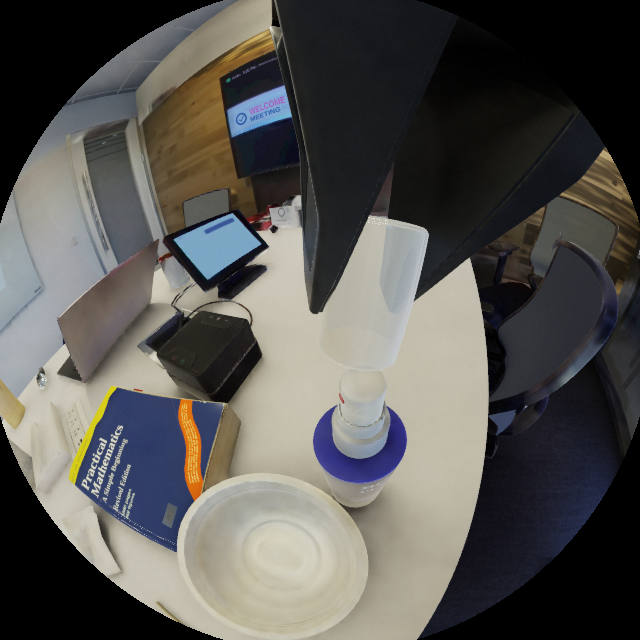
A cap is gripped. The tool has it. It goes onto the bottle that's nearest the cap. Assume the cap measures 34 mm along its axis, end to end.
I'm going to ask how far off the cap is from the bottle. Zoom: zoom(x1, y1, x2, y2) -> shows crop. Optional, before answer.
zoom(140, 110, 510, 480)
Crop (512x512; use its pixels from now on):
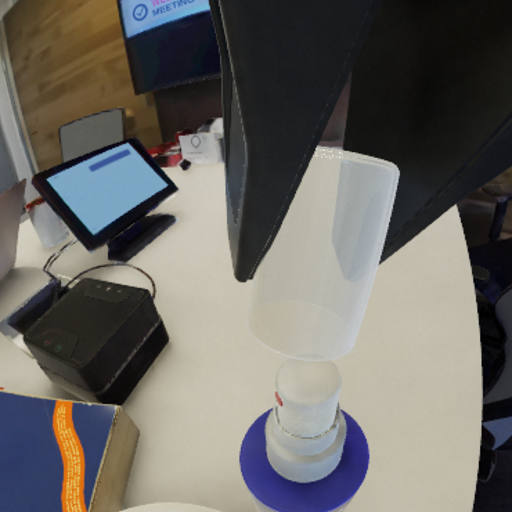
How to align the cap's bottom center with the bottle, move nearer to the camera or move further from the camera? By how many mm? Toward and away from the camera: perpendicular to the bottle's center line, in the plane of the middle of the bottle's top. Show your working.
Bottom at (301, 327), bottle at (308, 377)
Gap along the axis ≈ 22.6 mm
Pushed straight on, it lands at (300, 391)
Its miss has a component of 13.8 px nearer to the camera
Scale that way ≈ 3.15 px/mm
Offset = 13.8 / 3.15 = 4.4 mm
So: 4.4 mm further
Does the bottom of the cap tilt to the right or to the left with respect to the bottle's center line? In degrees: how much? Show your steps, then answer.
Bottom at (301, 327)
30 mm back along its center line: (333, 174)
If it were straight, that would be at (297, 178)
The difference has a component of 37.3 px to the right
At about 6.3 px/mm, that's 37.3 / 6.3 = 5.9 mm
Its rear end leans asin(5.9 / 30) = 11° that way, so its bottom points to the left
So: 11 deg left
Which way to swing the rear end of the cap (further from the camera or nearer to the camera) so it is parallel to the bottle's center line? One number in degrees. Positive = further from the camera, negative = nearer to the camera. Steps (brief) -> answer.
If it were straight, the cap would be seen about 46° from end-on
It's seen about 60° from end-on
Its rear end leans 60 - 46 = 14° further from the camera, so its bottom points nearer to the camera
So: -14
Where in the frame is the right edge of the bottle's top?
(341, 377)
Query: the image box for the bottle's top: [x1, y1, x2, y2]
[275, 352, 341, 405]
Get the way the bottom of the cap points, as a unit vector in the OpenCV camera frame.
[-0.12, 0.89, 0.43]
